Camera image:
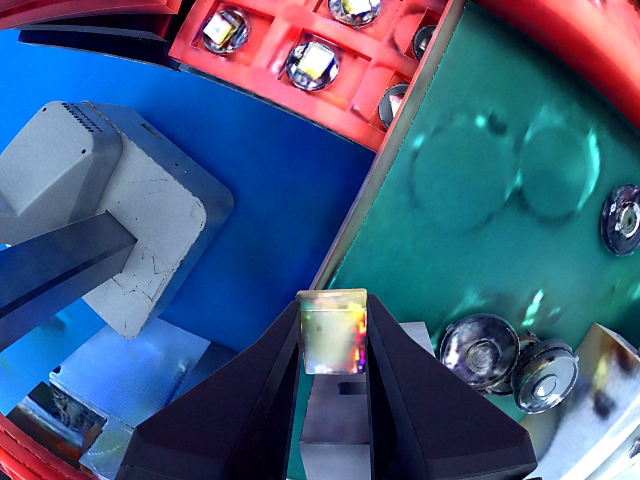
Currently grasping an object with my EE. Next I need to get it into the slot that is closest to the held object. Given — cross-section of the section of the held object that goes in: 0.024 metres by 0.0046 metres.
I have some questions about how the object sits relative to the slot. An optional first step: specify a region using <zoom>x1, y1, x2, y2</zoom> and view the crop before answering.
<zoom>230, 240, 470, 480</zoom>
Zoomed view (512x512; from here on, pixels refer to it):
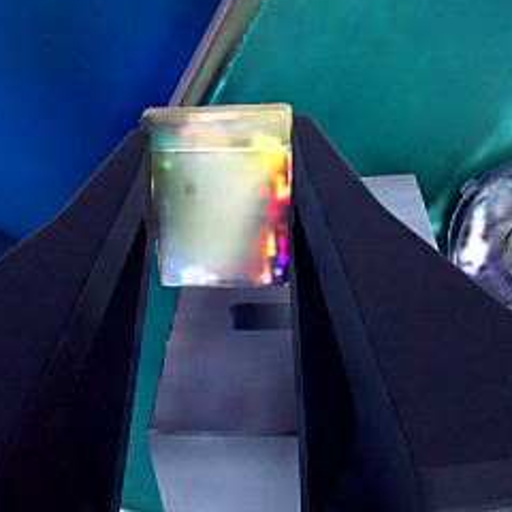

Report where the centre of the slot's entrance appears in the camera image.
x=301, y=315

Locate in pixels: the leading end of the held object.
x=229, y=281

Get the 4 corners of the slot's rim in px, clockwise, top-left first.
x=231, y=303, x=371, y=298, x=374, y=325, x=227, y=330

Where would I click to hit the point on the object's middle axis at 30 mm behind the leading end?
x=217, y=128

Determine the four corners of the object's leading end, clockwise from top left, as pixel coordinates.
x=164, y=273, x=296, y=272, x=296, y=287, x=160, y=288

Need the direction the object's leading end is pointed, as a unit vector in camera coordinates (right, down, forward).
[0.08, 0.98, 0.21]

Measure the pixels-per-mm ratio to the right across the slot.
5.3

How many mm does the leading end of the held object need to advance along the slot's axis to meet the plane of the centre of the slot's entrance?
11.6 mm

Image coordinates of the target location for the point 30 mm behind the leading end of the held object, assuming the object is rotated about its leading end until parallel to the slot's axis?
x=216, y=133

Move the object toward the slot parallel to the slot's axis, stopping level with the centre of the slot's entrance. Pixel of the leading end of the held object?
x=233, y=328

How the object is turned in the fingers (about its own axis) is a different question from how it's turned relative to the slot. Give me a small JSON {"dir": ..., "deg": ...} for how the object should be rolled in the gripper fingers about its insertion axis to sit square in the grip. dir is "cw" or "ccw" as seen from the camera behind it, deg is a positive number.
{"dir": "ccw", "deg": 4}

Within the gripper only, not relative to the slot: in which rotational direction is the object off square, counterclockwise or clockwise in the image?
Clockwise

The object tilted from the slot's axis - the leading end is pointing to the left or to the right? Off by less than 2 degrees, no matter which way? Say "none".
none

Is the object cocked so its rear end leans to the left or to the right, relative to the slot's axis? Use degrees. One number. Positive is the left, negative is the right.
0

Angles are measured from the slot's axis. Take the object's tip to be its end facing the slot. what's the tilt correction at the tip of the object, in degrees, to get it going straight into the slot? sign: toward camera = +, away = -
-3°

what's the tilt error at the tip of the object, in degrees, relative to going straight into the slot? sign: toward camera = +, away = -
+3°

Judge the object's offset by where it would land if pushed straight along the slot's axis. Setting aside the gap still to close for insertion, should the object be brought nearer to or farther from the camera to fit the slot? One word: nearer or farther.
farther

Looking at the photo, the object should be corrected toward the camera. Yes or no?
No
